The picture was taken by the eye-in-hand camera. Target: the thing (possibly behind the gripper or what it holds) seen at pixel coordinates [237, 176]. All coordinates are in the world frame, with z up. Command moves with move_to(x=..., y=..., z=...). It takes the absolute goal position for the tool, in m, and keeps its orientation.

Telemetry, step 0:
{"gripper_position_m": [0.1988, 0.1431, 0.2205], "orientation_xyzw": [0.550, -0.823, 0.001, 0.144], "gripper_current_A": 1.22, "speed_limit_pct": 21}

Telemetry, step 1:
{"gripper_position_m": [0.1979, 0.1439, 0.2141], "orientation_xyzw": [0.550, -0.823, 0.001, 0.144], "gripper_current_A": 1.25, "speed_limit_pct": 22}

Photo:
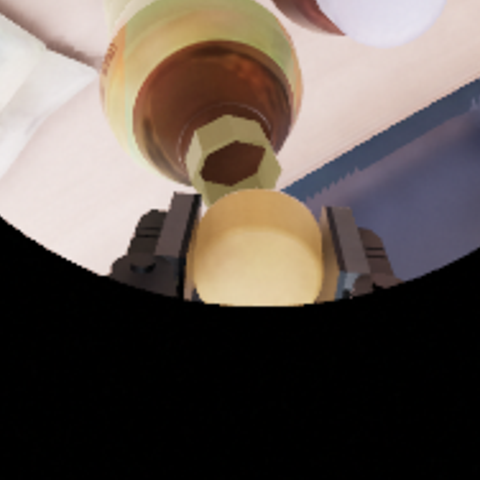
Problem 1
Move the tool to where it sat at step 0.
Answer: move_to(x=0.1988, y=0.1431, z=0.2205)

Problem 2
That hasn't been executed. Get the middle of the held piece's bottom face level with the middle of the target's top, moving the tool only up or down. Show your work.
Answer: Now at [0.1979, 0.1439, 0.2141]
Move by [0.0000, 0.0000, -0.0278]
x: 0.1979 + 0.0000 = 0.1979
y: 0.1439 + 0.0000 = 0.1439
z: 0.2141 - 0.0278 = 0.1863
Answer: move_to(x=0.1979, y=0.1439, z=0.1863)
